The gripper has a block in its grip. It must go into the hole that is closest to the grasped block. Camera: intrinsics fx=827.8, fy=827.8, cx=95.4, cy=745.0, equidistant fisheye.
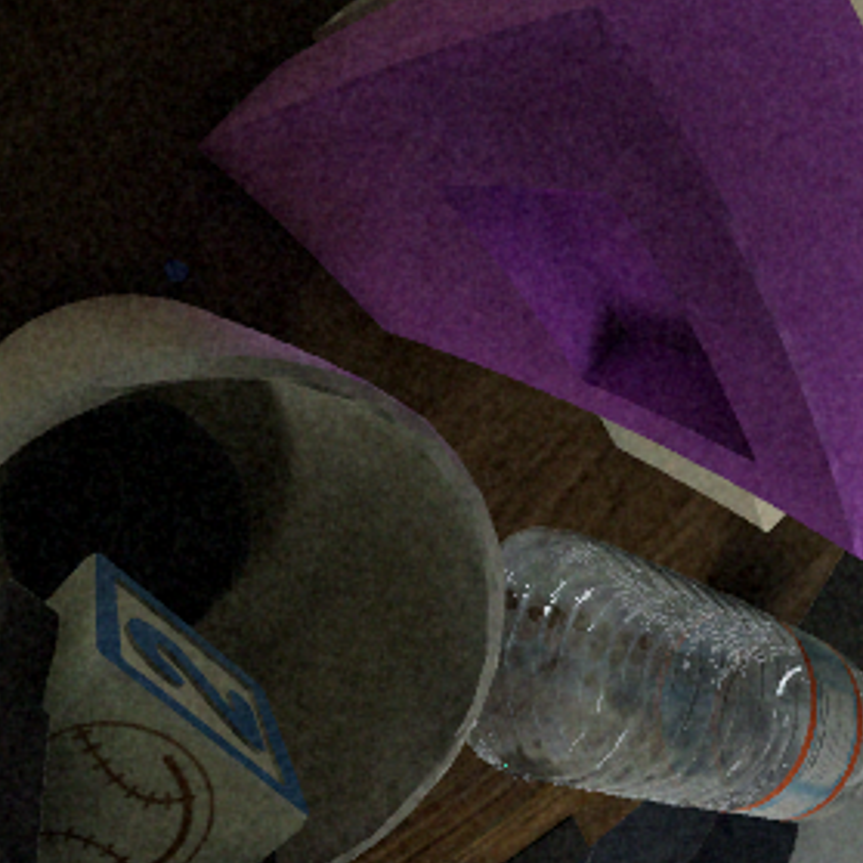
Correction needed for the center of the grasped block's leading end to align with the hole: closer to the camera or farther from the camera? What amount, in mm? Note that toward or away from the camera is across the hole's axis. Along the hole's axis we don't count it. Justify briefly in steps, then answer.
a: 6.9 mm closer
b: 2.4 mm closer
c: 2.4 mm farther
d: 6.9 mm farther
Leading end at x=196, y=672, hole at x=595, y=307
Gap along the axis ≈ 63.1 mm
Pushed straight in, it lands at x=592, y=272
Its miss has a component of 22.8 px closer to the camera
Scale that way ≈ 3.29 px/mm
Offset = 22.8 / 3.29 = 6.9 mm
=> d
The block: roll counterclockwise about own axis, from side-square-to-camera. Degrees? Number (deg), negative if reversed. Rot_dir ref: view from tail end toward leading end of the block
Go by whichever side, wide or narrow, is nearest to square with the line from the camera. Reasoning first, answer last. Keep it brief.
Across its leading end, its midline runs from x=92, y=589 to x=287, y=747
Square to the camera, that would run from x=101, y=578 to x=289, y=768
So it's rolled about 22° clockwise
=> -22
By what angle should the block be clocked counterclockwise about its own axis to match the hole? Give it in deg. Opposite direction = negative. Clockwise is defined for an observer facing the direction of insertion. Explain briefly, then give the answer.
Across its leading end, its midline runs from x=92, y=589 to x=287, y=747
Matched to the hole, that would run from x=93, y=596 to x=283, y=739
So it's rolled about 7° counterclockwise
=> -7
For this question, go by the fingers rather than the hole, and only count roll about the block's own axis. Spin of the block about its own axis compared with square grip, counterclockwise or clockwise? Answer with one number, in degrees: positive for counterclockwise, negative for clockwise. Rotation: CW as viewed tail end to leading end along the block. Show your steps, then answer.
Across its leading end, its midline runs from x=92, y=589 to x=287, y=747
Square in the fingers, that would run from x=93, y=596 to x=283, y=738
So it's rolled about 7° counterclockwise
=> 7
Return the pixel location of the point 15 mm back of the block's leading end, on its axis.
x=107, y=760
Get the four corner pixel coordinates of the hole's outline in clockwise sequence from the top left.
x=432, y=185, x=607, y=187, x=757, y=463, x=584, y=384
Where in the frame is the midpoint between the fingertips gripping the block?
x=86, y=726
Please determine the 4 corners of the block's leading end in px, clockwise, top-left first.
x=94, y=548, x=266, y=690, x=312, y=820, x=90, y=646
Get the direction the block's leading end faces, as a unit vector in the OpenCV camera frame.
[0.64, -0.65, -0.40]
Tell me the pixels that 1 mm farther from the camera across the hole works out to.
3.1
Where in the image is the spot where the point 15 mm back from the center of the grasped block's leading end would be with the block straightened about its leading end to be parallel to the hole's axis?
x=107, y=760
